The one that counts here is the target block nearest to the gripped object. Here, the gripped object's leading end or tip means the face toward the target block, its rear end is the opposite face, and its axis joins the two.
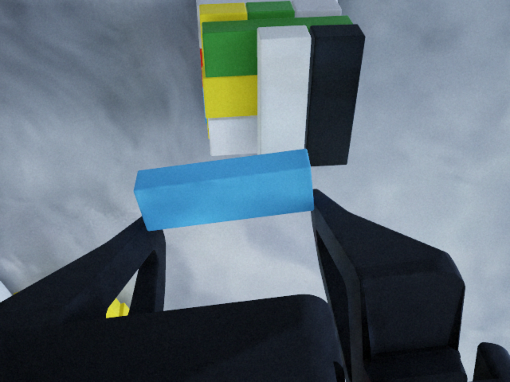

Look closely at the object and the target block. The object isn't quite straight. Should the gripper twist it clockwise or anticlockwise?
clockwise
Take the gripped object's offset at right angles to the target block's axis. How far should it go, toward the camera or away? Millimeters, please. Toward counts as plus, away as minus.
+6.0 mm
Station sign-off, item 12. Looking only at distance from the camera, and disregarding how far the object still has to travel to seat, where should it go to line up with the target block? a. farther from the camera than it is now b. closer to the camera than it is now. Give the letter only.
b
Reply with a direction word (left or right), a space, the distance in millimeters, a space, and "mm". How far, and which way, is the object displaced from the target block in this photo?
left 4.4 mm
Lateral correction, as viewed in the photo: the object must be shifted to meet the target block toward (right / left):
Right
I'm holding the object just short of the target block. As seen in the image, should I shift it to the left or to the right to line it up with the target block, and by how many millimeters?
To the right, 4.4 mm
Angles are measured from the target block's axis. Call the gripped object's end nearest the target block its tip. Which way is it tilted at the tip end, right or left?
right
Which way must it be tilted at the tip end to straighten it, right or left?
left
